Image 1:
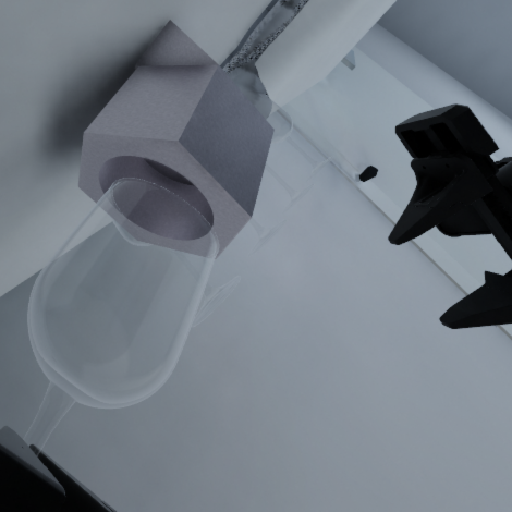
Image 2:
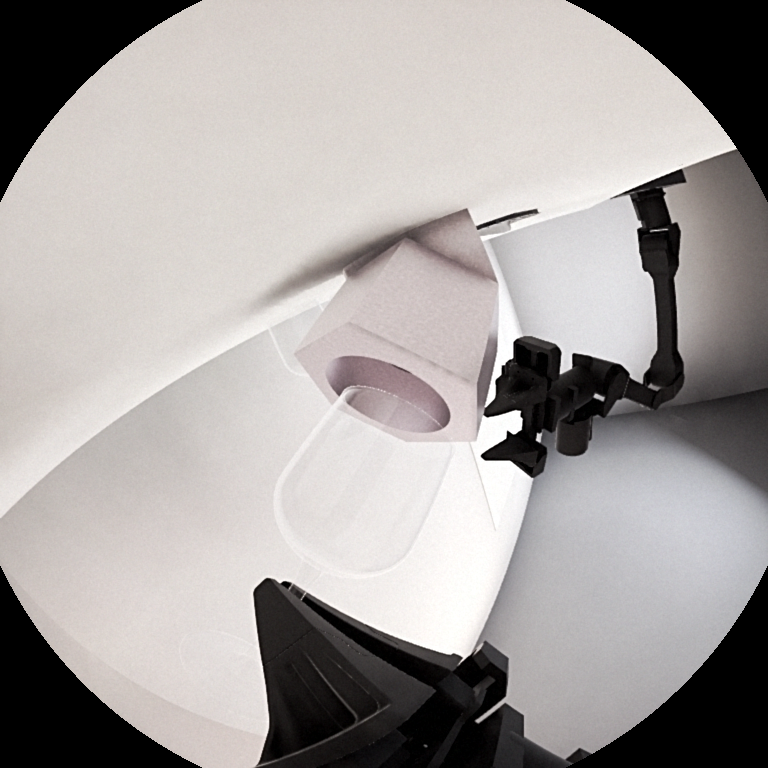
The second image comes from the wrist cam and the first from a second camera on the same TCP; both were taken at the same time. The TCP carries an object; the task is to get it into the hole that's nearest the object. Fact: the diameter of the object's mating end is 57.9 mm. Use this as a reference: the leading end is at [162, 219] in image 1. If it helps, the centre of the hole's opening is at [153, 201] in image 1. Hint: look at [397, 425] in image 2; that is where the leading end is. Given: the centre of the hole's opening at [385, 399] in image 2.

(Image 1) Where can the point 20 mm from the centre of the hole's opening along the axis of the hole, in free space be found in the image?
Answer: [134, 237]

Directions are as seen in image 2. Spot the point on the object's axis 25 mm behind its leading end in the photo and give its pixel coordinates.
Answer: [368, 476]

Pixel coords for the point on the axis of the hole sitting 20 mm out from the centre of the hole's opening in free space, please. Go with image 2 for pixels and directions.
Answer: [367, 439]

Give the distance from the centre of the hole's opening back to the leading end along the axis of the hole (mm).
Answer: 9.2 mm

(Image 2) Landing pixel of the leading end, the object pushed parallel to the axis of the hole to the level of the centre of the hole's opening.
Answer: [404, 408]

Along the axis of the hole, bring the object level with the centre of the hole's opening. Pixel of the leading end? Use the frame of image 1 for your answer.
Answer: [170, 202]

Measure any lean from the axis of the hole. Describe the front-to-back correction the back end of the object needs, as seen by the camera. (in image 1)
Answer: Leaning toward the camera

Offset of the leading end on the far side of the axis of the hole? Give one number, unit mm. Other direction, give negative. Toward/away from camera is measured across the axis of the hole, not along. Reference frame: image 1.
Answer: -5.6

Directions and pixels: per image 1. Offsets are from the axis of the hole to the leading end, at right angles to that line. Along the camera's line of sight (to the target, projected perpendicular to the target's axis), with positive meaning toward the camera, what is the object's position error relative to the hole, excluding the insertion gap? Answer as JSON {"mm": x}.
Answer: {"mm": 5.6}

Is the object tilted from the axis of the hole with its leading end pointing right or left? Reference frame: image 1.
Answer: right

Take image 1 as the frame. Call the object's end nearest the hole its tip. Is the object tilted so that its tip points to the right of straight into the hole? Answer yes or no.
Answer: yes

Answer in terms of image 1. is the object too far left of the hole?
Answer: no

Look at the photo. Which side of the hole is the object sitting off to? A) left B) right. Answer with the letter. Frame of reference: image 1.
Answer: B

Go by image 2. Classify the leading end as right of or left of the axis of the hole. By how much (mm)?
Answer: right, 9.2 mm

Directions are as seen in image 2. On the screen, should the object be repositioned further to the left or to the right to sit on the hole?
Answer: It should be repositioned further to the left.
